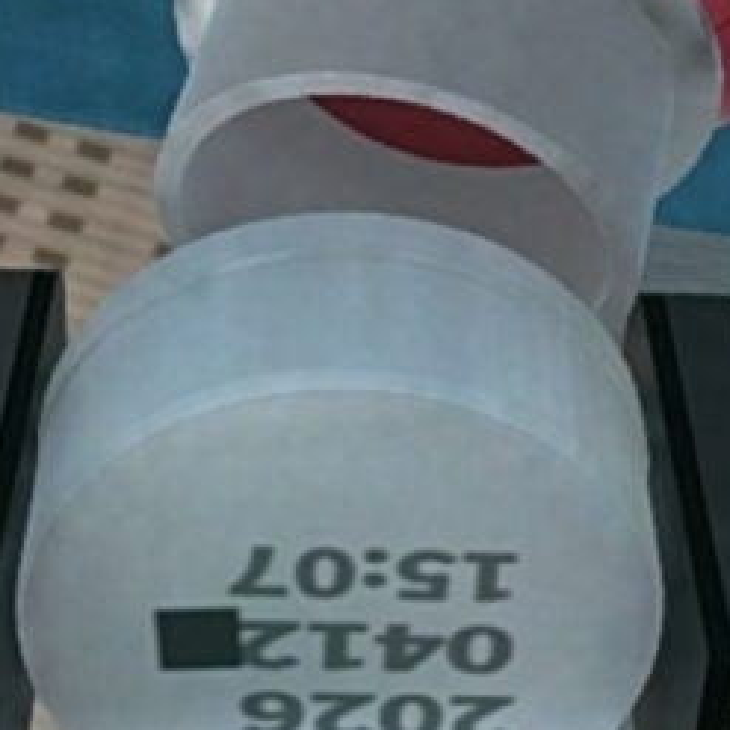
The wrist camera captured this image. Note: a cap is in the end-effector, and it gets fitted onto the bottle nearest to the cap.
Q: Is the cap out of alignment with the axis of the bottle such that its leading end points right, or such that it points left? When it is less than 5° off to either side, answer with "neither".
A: Left
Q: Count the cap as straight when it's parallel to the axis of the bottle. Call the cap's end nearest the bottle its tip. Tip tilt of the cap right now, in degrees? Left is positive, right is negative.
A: +10°
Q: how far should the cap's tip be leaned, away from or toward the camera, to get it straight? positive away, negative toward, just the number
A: -20°
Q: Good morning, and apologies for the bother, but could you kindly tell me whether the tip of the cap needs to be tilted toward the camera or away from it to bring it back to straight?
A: Toward
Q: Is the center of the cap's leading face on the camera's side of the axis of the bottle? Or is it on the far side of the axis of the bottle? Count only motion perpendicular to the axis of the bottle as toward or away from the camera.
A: Far side
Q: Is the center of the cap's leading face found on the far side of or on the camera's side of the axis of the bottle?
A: Far side
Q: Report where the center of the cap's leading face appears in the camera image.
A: (343, 457)
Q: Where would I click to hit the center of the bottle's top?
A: (392, 243)
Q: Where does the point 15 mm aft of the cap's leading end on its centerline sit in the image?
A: (341, 618)
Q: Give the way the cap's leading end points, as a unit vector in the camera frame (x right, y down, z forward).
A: [-0.04, -0.55, 0.84]
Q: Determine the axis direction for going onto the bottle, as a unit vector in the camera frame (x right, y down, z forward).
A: [0.20, -0.76, 0.62]
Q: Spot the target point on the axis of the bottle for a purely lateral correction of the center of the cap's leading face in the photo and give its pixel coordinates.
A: (348, 401)
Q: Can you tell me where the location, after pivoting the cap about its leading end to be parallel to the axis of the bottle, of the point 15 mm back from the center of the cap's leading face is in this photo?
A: (287, 658)
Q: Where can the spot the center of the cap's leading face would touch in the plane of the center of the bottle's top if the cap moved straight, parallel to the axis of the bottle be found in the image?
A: (386, 301)
